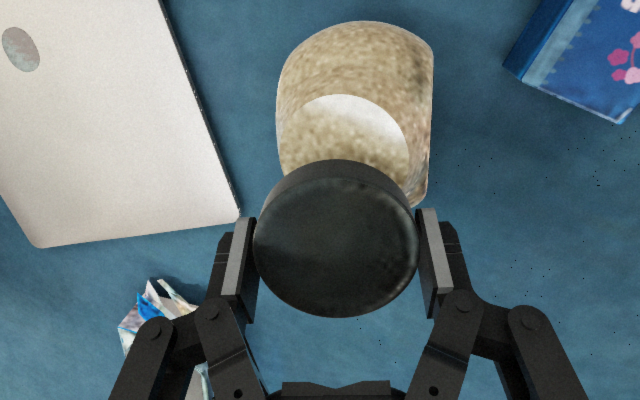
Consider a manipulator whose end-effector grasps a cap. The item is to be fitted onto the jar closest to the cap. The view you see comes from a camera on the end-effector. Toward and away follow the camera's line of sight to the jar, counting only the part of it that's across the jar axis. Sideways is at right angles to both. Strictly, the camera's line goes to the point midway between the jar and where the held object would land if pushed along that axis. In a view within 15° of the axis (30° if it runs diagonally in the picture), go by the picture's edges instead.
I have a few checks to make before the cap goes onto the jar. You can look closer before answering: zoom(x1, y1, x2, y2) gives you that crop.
zoom(190, 10, 530, 350)
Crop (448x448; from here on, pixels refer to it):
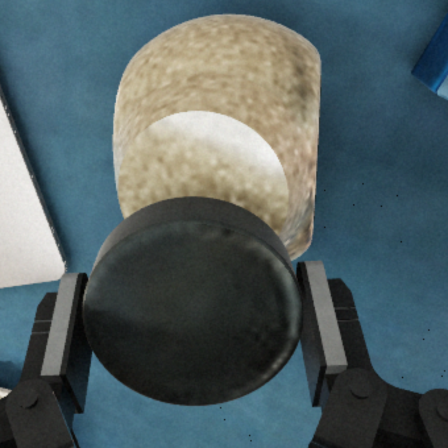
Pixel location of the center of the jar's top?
x=199, y=198
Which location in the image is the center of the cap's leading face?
x=192, y=290
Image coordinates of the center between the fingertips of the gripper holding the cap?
x=191, y=286
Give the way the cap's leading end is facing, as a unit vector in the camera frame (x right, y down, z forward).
[0.05, -0.45, 0.89]
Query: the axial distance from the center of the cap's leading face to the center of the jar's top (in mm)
7.5 mm
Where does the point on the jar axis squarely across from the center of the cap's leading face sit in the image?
x=195, y=207
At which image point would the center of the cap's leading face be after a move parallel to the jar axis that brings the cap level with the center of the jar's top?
x=197, y=279
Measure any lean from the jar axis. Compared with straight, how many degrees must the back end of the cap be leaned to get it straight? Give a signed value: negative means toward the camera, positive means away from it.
+4°
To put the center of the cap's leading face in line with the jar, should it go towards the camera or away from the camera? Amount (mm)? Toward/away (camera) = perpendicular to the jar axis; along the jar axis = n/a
towards, 27.3 mm
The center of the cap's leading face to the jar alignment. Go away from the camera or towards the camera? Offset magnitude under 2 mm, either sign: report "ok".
towards
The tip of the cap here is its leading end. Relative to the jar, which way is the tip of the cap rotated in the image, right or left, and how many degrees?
Left, 10 degrees
